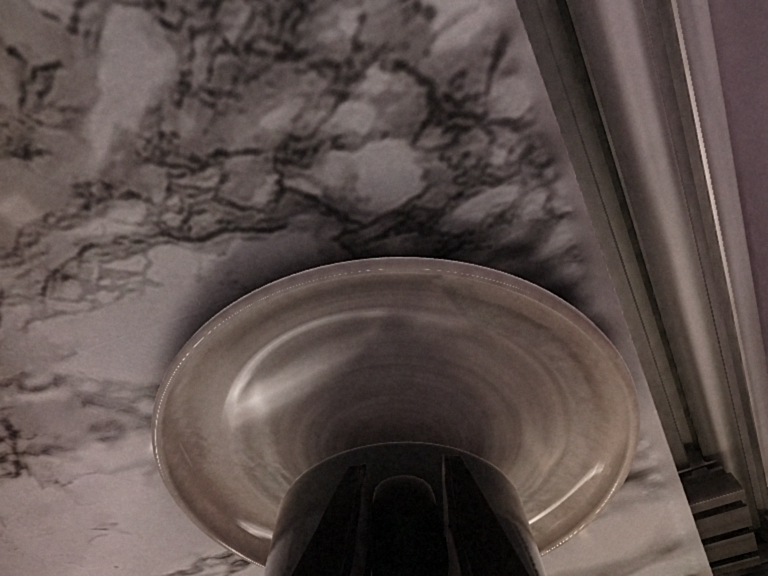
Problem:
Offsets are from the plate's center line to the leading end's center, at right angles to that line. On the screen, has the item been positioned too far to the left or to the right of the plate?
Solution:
It has been positioned too far to the right.

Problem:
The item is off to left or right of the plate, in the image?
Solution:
Right

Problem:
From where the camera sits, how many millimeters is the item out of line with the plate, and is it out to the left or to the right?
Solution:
0.6 mm, to the right

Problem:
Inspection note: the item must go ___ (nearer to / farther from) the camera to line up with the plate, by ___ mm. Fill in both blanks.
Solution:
Nearer to, 8.9 mm

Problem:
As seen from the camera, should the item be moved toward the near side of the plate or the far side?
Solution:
near

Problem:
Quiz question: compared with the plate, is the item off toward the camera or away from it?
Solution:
Away from it

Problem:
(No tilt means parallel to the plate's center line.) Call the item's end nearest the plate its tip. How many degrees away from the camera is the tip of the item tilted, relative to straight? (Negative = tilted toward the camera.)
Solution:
-3.6°
